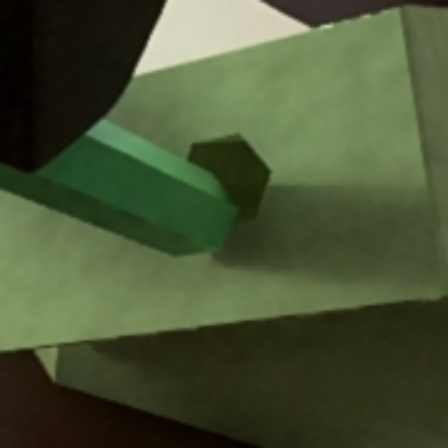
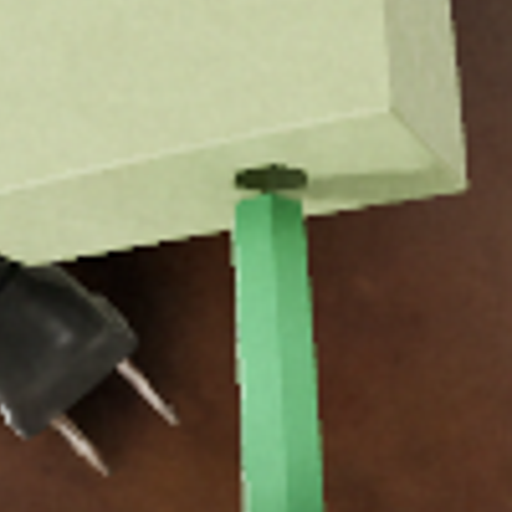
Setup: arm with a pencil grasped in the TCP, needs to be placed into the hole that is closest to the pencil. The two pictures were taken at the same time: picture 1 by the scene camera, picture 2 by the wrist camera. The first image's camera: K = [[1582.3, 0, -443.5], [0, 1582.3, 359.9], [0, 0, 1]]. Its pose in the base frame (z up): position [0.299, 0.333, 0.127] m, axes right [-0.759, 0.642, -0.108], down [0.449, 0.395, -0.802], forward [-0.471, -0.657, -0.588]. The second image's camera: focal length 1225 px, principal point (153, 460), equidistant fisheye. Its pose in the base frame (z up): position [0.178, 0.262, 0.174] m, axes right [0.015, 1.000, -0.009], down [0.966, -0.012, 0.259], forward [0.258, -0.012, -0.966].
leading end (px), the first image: (195, 216)
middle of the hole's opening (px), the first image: (223, 180)
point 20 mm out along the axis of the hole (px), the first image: (106, 190)
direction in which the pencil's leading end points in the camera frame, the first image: [0.68, 0.11, 0.73]
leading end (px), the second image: (267, 212)
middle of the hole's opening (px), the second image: (271, 179)
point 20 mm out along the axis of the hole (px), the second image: (278, 374)
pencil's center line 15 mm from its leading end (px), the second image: (274, 343)
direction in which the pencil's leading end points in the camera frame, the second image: [-0.01, -0.93, 0.36]
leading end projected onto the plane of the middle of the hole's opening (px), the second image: (266, 190)
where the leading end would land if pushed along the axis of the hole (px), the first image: (207, 215)

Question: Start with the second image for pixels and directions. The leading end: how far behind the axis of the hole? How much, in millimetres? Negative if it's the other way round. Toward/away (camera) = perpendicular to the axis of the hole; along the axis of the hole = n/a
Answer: 3

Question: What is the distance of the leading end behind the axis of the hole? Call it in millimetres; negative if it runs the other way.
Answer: 3

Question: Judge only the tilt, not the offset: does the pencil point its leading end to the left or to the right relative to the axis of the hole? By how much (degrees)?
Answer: 1° left

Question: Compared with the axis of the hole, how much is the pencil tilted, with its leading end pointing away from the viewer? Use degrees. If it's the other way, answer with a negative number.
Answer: 14

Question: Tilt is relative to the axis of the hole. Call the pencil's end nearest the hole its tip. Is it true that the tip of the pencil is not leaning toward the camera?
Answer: Yes
